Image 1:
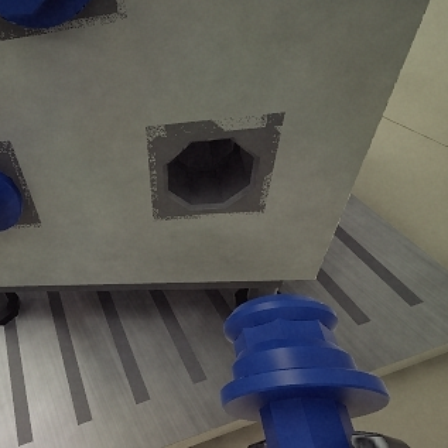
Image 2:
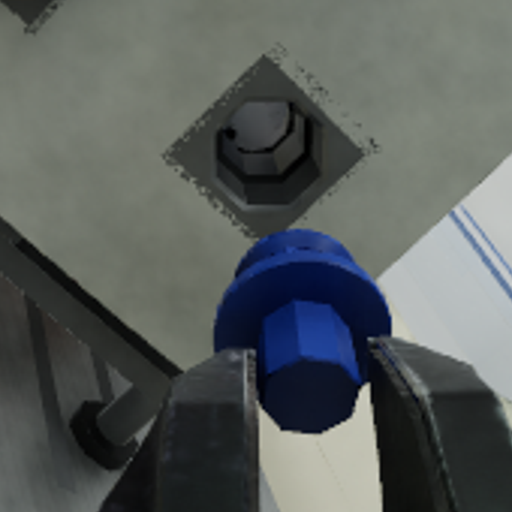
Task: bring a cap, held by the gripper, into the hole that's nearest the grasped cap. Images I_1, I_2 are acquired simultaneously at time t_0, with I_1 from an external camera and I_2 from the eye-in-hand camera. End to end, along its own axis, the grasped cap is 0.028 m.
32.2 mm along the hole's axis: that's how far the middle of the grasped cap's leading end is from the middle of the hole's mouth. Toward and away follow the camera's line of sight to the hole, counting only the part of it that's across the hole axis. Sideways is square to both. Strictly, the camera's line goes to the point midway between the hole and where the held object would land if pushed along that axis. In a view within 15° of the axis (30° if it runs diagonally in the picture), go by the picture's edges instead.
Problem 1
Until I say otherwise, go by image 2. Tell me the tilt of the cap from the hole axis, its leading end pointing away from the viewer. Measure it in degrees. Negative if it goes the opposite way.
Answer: -4
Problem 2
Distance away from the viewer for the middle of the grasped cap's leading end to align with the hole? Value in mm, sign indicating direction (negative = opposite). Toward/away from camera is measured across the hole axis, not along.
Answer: -9.4
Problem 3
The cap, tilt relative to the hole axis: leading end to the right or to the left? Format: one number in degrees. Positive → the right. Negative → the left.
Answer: +4
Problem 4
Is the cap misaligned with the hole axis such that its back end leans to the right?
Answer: No
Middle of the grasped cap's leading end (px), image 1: (274, 313)
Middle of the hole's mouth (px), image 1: (209, 176)
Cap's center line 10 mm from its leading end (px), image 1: (290, 370)
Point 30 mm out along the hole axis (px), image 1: (230, 285)
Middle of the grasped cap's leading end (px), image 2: (295, 279)
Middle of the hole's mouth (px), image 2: (268, 155)
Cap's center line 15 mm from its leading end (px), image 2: (303, 337)
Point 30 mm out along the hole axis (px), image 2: (286, 212)
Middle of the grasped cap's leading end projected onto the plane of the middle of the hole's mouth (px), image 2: (275, 206)
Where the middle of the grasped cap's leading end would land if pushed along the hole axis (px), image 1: (241, 193)
